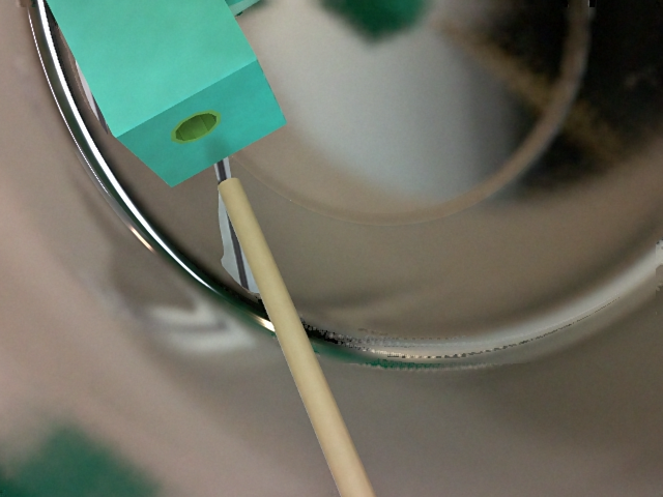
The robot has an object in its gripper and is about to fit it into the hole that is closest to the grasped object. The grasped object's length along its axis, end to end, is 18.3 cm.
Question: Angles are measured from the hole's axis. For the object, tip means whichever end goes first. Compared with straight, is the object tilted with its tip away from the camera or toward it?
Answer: It's tilted with its tip away from the camera.
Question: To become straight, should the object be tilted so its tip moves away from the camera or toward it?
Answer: It should be tilted so its tip moves toward the camera.
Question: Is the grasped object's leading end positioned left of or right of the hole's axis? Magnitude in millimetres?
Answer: right, 0.4 mm
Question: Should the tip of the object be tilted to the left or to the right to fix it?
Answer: The tip should be tilted to the left.
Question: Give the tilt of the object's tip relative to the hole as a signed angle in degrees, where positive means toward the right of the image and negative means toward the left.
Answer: +4.7°
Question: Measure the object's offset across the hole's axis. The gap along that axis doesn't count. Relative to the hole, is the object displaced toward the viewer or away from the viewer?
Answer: Away from the viewer
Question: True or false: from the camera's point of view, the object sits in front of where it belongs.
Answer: False
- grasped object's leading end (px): (228, 184)
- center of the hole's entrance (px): (196, 127)
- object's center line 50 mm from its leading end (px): (335, 442)
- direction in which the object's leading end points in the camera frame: [-0.39, -0.85, 0.35]
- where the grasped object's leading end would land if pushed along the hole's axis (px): (201, 132)
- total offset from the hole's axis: 2.9 mm
